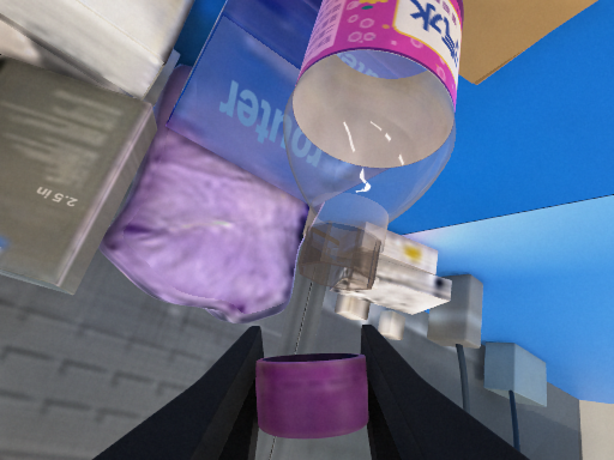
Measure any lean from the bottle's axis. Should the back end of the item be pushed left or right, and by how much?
Left, 15°
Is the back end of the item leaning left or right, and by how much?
Right, 15°
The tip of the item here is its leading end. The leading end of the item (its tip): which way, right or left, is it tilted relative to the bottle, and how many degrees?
Left, 15°
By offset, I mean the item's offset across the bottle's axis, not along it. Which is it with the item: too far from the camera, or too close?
Too close to the camera, 2.6 mm.
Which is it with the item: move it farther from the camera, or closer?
Move it farther from the camera, 2.6 mm.
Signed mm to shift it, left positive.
-2.1 mm
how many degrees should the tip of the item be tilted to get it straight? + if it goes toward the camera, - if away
-11°
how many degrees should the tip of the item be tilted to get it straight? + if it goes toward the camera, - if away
-11°
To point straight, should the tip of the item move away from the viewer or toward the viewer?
away
